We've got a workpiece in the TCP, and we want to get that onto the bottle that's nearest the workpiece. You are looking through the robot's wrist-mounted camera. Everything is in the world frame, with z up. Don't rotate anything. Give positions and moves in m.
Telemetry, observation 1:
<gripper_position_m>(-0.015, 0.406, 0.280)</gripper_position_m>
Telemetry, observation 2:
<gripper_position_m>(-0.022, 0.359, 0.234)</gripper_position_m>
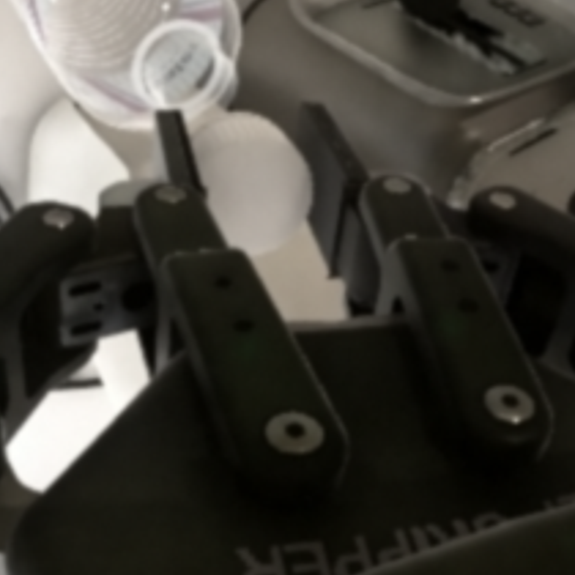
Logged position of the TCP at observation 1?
(-0.015, 0.406, 0.280)
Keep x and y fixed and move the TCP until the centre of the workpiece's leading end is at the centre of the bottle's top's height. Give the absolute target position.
(-0.022, 0.359, 0.192)
